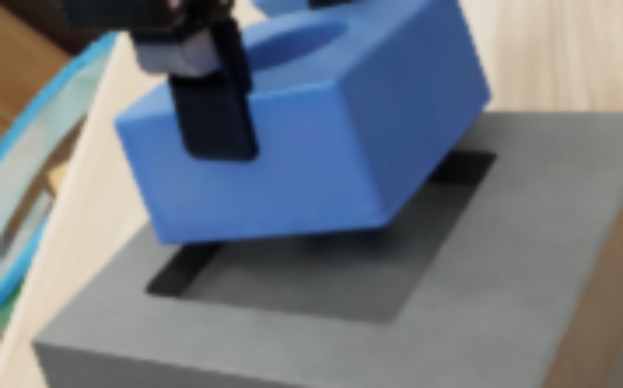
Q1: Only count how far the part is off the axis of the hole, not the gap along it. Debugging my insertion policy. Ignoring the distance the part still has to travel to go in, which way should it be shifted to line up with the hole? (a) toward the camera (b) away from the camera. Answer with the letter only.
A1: a
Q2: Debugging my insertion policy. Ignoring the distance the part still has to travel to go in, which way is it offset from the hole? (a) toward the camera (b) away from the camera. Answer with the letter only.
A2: b
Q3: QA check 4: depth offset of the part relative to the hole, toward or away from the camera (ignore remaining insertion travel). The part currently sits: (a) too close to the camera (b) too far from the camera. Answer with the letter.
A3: b
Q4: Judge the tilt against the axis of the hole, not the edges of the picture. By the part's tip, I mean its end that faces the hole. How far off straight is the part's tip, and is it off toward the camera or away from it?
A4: 8.8°, toward the camera
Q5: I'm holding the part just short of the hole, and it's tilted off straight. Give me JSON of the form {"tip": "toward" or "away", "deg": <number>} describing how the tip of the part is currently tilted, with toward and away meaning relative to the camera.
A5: {"tip": "toward", "deg": 8.8}
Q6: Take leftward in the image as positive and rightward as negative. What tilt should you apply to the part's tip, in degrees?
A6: 4.2°
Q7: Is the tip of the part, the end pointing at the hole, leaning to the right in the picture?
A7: Yes
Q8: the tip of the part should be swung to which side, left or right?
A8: left
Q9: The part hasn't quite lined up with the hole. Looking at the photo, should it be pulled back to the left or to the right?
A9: It should be pulled back to the left.
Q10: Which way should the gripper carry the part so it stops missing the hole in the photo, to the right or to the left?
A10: It should carry it to the left.
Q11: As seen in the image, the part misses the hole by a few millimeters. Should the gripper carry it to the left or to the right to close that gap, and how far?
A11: To the left, 5.7 mm
